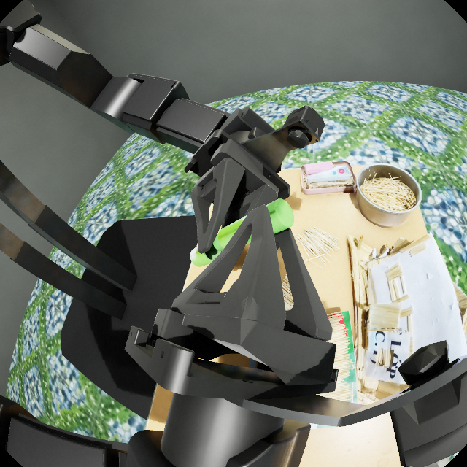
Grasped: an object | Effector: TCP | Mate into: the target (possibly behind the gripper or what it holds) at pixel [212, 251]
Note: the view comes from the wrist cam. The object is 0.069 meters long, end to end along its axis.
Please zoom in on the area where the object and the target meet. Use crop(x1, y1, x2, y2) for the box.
crop(170, 210, 270, 310)
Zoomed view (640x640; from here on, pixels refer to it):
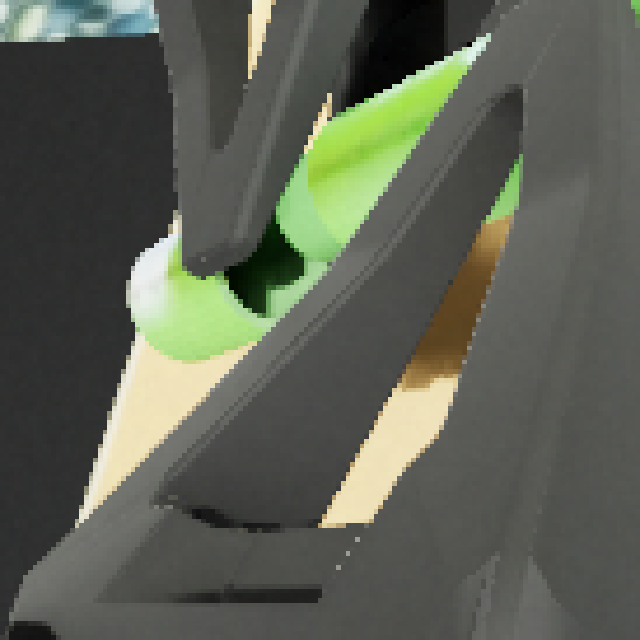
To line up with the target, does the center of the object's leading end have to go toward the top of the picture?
no
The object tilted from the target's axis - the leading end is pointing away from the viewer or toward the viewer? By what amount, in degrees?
1° toward
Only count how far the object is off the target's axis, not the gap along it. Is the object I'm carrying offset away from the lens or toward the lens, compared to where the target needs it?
It's offset away from the lens.
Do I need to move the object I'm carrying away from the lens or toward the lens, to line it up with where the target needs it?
I need to move it toward the lens.
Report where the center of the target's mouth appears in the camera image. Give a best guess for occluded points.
(270, 261)
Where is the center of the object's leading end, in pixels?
(321, 208)
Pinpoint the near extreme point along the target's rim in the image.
(225, 283)
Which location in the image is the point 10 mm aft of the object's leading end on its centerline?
(368, 186)
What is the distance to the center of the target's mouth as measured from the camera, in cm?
18.7 cm
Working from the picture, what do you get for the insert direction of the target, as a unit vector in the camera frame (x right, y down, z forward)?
[-0.61, 0.31, 0.73]
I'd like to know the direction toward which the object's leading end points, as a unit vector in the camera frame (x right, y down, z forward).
[-0.63, 0.30, 0.72]
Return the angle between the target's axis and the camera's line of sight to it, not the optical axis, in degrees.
36
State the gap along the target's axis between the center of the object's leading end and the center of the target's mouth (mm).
12.1
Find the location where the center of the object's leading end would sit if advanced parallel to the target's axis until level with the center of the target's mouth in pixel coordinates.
(271, 232)
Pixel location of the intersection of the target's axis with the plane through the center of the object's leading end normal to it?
(320, 238)
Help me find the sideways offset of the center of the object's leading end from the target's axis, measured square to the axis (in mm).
4.1
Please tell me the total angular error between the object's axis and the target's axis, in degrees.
1
